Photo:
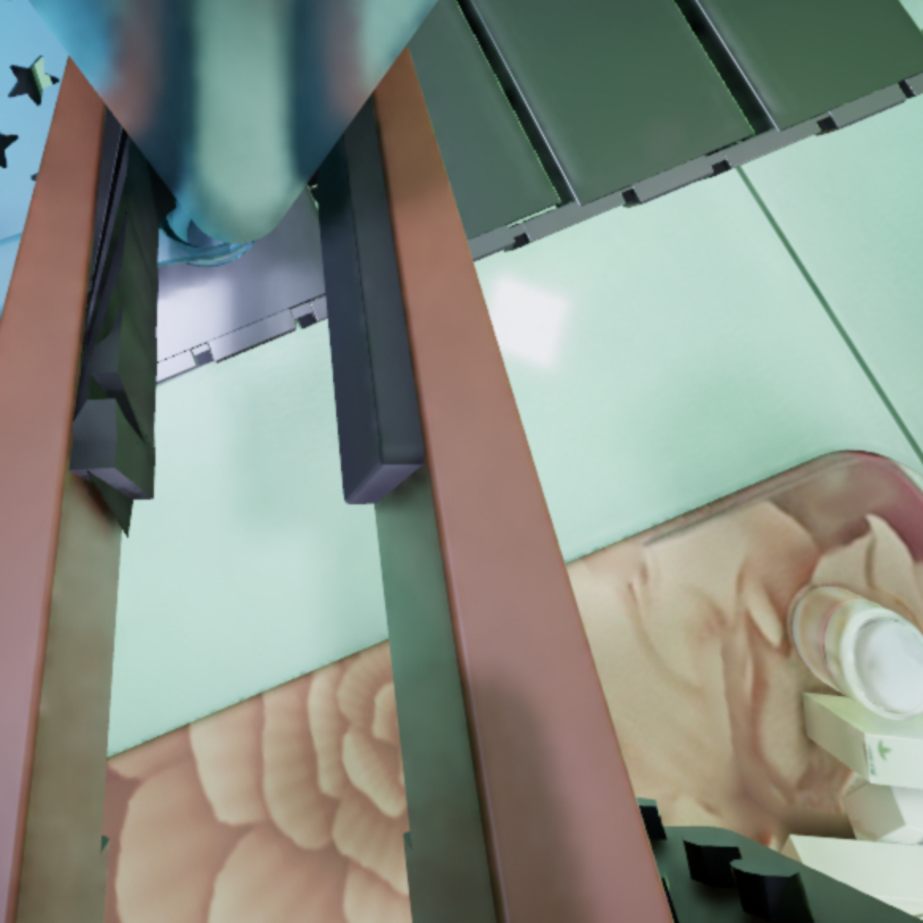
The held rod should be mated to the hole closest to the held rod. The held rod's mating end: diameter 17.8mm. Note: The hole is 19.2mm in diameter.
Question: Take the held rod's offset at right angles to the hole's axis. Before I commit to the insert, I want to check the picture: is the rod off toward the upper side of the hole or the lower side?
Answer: It's off toward the lower side in the picture.
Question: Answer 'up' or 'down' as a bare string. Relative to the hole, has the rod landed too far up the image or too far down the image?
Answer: down
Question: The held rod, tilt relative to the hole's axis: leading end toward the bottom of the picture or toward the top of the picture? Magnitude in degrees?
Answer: up, 1°
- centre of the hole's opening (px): [202, 189]
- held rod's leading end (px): [236, 191]
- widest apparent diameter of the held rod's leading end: 105 px
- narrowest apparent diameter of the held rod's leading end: 103 px
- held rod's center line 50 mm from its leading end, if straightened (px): [238, 107]
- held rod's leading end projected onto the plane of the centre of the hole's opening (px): [236, 193]
